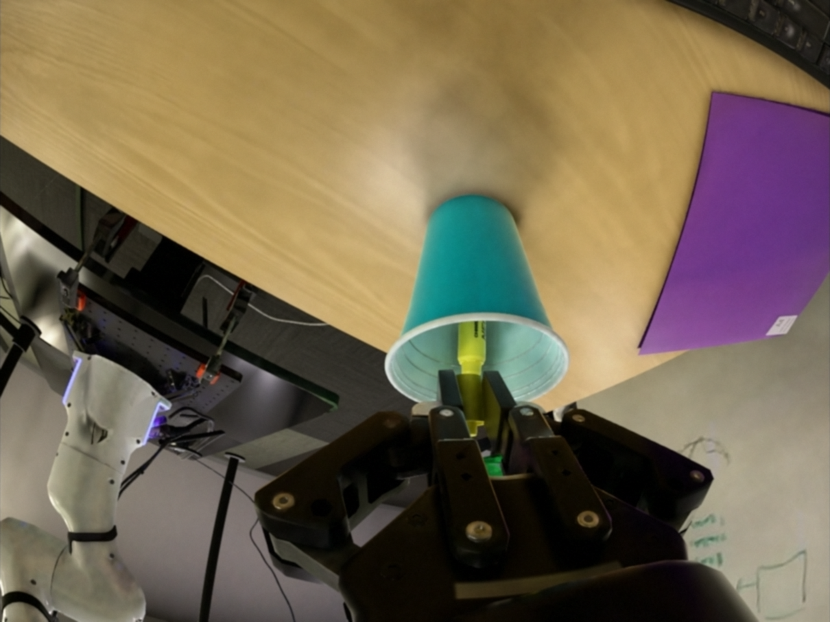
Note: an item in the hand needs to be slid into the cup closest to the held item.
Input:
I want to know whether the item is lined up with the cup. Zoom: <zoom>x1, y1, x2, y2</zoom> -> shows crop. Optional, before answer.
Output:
<zoom>280, 160, 660, 540</zoom>
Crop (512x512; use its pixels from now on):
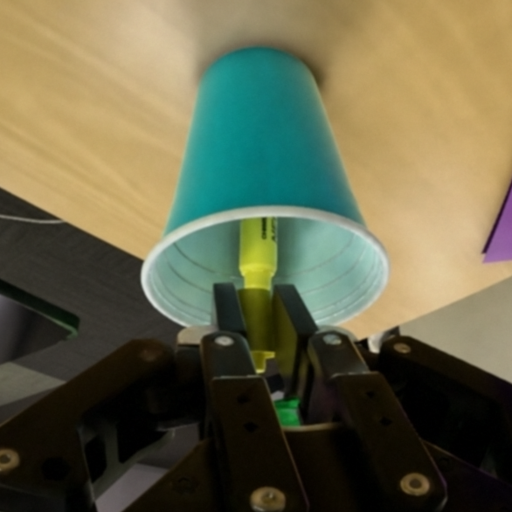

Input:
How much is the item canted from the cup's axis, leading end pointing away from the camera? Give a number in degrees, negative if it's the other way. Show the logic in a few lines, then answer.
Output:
Leading end at (250, 293)
20 mm back along its center line: (251, 349)
If it were straight, that would be at (250, 345)
The difference has a component of 5.2 px farther from the camera
At about 1.11 px/mm, that's 5.2 / 1.11 = 4.7 mm
Its rear end leans asin(4.7 / 20) = 14° that way, so its leading end points closer to the camera
=> -14

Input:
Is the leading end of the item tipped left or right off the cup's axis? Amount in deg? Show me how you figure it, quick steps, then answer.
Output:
Leading end at (250, 293)
20 mm back along its center line: (251, 349)
If it were straight, that would be at (250, 345)
The difference has a component of 0.8 px right
At about 2.95 px/mm, that's 0.8 / 2.95 = 0.3 mm
Its rear end leans asin(0.3 / 20) = 1° that way, so its leading end points left
=> left, 1°

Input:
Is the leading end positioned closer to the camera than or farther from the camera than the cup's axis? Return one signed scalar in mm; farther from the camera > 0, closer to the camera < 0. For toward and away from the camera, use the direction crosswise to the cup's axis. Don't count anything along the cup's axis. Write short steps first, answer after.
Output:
Leading end at (250, 293), cup at (266, 290)
Gap along the axis ≈ 7.4 mm
Pushed straight in, it lands at (250, 275)
Its miss has a component of 15.5 px closer to the camera
Scale that way ≈ 1.33 px/mm
Offset = 15.5 / 1.33 = 11.7 mm
=> -11.7
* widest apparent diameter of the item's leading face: 42 px
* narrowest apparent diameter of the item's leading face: 11 px
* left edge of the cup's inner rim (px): (148, 292)
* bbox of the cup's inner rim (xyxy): [148, 217, 384, 337]
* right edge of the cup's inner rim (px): (383, 285)
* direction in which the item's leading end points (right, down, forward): [0.02, -0.90, 0.43]
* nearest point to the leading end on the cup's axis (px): (267, 307)
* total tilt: 14°
